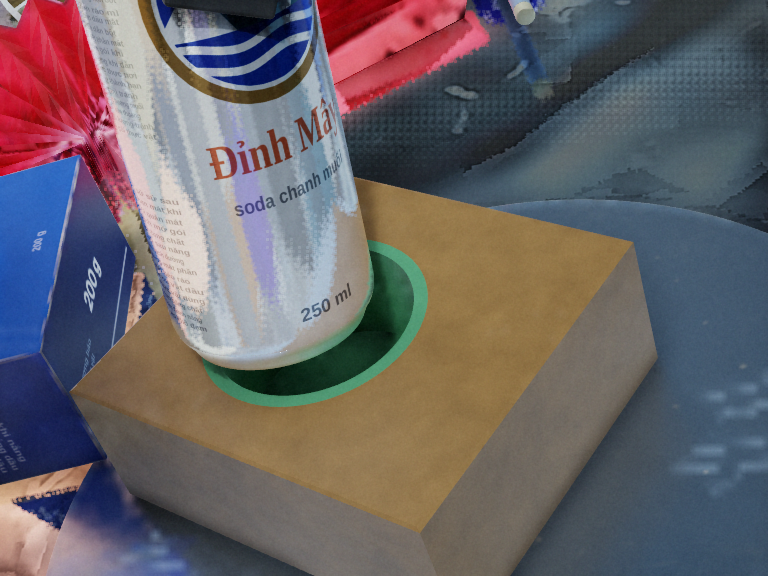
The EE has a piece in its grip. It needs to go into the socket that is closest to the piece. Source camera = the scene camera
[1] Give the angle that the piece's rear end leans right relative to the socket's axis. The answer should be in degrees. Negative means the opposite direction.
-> 8

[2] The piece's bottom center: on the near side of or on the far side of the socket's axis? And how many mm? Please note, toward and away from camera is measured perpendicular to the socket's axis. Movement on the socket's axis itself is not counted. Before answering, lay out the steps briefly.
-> Bottom at [279, 320], socket at [313, 318]
Gap along the axis ≈ 7.4 mm
Pushed straight in, it lands at [287, 340]
Its miss has a component of 10.4 px to the near side
Scale that way ≈ 2.44 px/mm
Offset = 10.4 / 2.44 = 4.3 mm
Final answer: near side, 4.3 mm

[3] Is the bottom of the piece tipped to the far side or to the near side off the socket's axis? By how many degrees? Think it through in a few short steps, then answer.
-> If it were straight, the piece would be seen about 50° from end-on
It's seen about 60° from end-on
Its rear end leans 60 - 50 = 10° to the far side, so its bottom points to the near side
Final answer: near side, 10°
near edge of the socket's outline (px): [342, 382]
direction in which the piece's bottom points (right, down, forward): [0.18, 0.85, 0.50]
